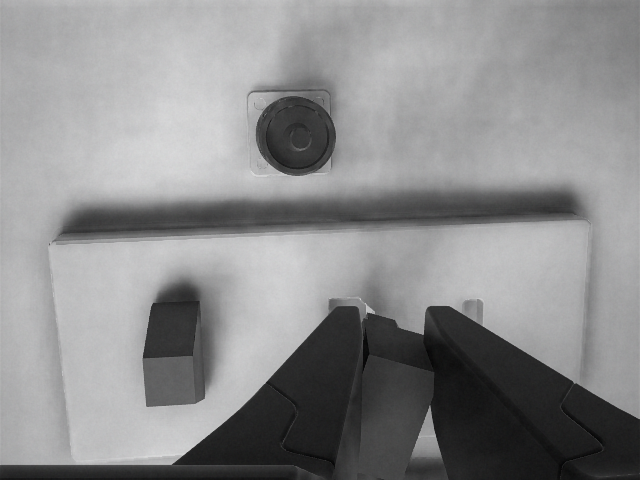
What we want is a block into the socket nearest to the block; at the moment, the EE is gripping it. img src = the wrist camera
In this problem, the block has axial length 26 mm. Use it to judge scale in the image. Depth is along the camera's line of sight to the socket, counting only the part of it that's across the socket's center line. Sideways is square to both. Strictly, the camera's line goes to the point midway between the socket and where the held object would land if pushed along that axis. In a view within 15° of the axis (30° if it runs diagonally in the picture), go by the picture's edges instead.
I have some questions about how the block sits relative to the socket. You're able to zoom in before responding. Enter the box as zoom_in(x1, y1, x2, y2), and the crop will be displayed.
zoom_in(270, 240, 470, 440)
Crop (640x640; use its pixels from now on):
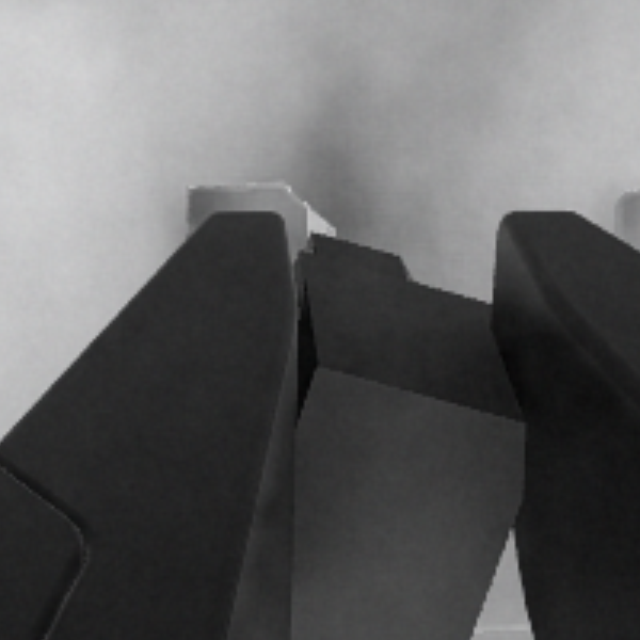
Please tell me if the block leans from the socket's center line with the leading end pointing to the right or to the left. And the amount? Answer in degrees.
7 deg right
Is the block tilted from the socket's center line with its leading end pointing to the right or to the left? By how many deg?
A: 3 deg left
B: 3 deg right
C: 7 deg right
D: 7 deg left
C
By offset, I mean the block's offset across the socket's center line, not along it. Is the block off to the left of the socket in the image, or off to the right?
It's off to the right.
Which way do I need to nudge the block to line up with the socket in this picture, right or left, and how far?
Left, 3 mm
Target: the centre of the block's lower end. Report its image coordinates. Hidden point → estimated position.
[331, 364]
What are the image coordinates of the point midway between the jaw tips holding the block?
[361, 302]
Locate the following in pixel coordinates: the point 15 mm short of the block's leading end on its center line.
[351, 476]
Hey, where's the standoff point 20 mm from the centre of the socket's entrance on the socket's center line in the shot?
[308, 432]
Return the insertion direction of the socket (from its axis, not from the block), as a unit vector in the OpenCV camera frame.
[-0.10, -0.20, 0.97]
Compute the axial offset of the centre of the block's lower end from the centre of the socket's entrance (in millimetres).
10
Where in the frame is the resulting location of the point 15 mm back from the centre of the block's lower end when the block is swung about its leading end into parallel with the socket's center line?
[380, 465]
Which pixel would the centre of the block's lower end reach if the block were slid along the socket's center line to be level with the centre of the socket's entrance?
[304, 308]
